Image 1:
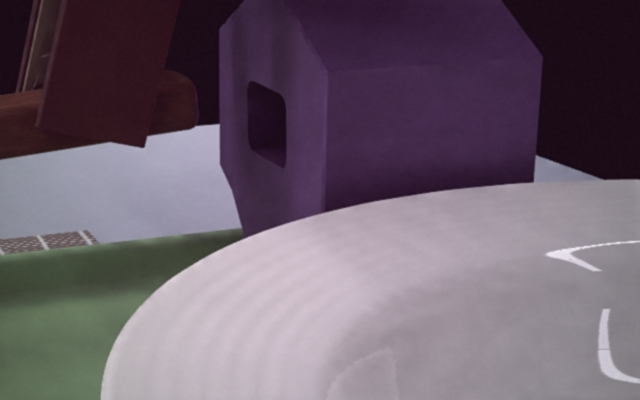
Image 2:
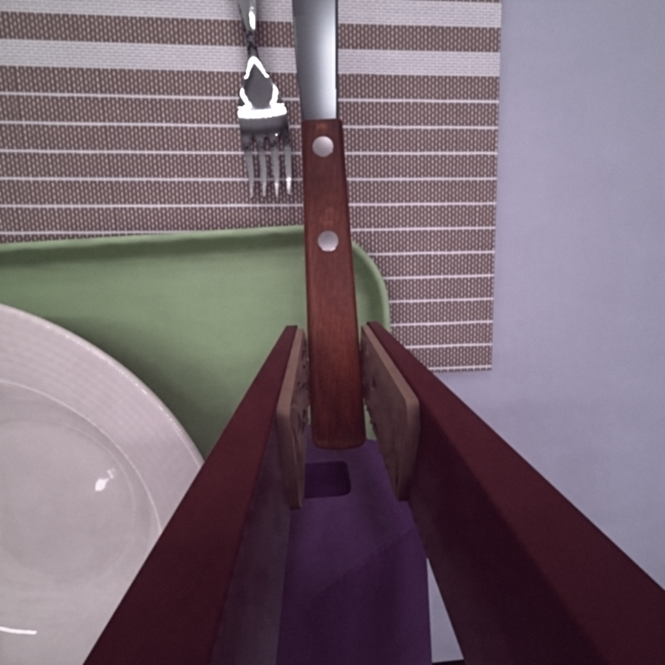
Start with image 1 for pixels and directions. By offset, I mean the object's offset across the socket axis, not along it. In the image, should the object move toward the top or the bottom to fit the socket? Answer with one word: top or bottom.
bottom
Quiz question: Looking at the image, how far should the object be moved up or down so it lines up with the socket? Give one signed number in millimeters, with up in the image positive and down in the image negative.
-7.5 mm
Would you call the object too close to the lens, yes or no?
No
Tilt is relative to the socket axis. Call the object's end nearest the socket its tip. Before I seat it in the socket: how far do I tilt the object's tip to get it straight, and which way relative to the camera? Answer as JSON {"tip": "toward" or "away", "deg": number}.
{"tip": "away", "deg": 3}
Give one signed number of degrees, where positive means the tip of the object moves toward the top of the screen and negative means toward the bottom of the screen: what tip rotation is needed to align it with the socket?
-5
